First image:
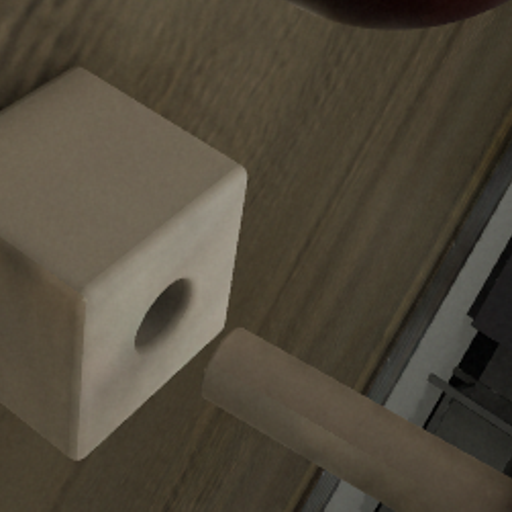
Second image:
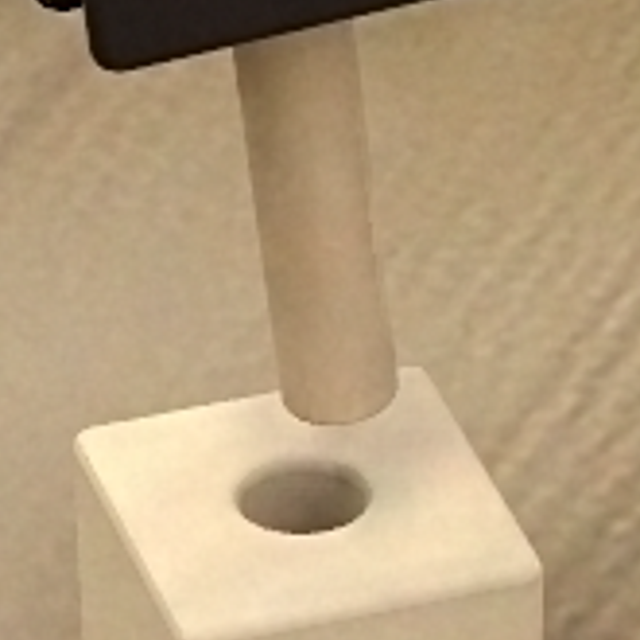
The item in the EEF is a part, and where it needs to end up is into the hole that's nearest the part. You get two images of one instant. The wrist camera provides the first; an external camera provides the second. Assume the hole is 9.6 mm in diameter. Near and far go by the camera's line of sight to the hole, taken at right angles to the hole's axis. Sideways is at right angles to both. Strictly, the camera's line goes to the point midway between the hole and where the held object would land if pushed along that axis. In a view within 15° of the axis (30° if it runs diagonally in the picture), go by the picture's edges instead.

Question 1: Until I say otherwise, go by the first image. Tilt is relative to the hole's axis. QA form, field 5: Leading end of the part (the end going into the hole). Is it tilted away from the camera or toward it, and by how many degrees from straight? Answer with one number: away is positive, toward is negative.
-3°
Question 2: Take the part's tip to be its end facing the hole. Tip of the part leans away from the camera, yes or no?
No
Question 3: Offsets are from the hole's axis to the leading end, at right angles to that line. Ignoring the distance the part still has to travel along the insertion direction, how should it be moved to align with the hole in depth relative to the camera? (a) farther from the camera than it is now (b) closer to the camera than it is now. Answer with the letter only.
a
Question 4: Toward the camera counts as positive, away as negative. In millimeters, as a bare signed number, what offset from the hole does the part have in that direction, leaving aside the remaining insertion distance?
3
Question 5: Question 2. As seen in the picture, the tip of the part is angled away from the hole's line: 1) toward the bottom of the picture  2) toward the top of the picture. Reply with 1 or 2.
1
